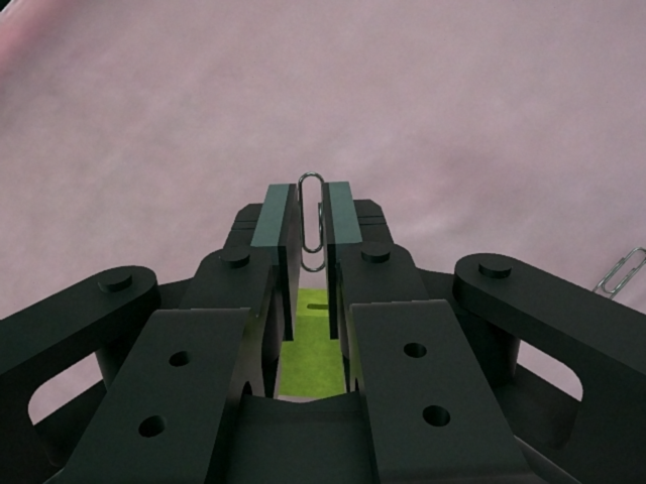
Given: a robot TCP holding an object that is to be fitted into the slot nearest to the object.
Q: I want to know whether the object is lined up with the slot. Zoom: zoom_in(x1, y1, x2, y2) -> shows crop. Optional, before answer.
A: zoom_in(190, 180, 460, 450)
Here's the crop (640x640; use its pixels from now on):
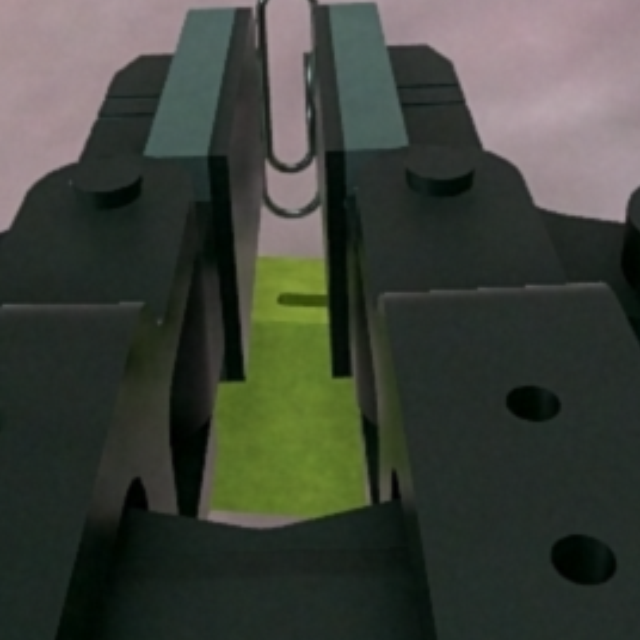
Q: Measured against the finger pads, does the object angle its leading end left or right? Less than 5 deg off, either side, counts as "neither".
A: neither
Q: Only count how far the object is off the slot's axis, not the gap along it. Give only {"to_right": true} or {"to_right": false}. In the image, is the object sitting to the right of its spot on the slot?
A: {"to_right": false}
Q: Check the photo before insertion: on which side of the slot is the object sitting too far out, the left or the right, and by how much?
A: The left, 2.1 mm
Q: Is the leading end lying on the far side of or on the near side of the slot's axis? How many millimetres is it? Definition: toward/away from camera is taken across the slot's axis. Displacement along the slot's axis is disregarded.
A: near side, 6.7 mm
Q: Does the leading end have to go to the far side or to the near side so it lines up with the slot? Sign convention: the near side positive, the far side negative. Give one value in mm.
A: -6.7
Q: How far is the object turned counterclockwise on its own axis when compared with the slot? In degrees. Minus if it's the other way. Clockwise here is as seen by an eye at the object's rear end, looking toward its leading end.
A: 9.4
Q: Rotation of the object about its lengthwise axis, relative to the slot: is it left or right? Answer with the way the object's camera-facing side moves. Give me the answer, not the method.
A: right
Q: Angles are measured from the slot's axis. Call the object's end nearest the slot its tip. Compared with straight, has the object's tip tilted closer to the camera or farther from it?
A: Closer to the camera.
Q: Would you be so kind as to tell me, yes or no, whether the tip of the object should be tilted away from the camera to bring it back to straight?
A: Yes
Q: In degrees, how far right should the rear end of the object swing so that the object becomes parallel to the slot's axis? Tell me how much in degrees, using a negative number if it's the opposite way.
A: 0.2
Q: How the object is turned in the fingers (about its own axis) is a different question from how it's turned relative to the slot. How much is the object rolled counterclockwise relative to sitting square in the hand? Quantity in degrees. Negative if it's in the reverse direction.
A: 1.2
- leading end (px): (293, 218)
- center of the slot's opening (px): (314, 300)
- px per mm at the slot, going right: 7.8
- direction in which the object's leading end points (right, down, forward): [0.03, 0.92, 0.39]
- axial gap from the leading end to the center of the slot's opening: 16.0 mm
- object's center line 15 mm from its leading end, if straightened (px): (288, 100)
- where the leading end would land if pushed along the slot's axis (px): (298, 332)
